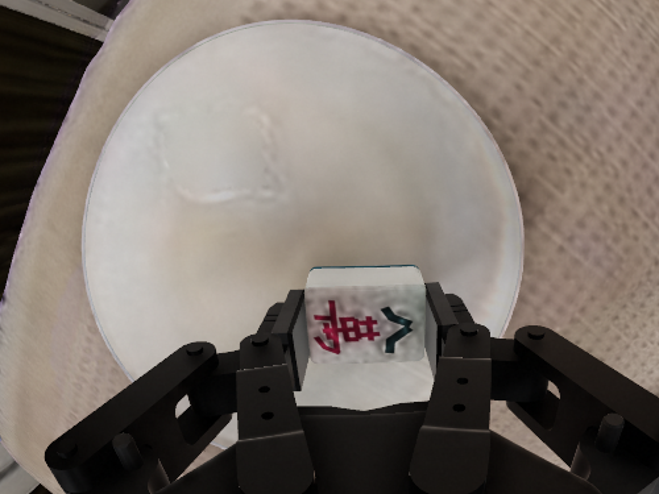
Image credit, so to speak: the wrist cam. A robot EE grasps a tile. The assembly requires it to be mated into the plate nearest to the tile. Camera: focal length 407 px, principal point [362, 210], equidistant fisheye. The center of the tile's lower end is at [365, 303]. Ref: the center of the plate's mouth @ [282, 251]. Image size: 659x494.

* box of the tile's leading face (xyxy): [309, 263, 420, 338]
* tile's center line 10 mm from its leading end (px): [366, 315]
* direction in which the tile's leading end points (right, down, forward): [-0.01, -0.26, 0.96]
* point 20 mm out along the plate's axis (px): [272, 264]
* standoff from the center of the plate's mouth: 16.5 mm
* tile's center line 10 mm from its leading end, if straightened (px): [366, 313]
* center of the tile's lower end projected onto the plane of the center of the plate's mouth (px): [365, 289]
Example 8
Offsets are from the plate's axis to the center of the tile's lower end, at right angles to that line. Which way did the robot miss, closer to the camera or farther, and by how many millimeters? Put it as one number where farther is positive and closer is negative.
+5.4 mm
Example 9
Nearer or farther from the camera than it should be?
farther
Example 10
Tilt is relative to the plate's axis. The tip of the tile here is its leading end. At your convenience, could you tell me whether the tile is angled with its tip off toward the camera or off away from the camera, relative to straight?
Toward
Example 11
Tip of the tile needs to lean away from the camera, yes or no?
Yes
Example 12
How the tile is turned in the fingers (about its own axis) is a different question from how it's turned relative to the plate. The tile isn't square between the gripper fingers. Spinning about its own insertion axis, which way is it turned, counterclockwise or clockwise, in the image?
clockwise
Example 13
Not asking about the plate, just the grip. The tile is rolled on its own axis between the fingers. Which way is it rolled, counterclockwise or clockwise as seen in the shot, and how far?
Clockwise, 2°
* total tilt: 7 deg
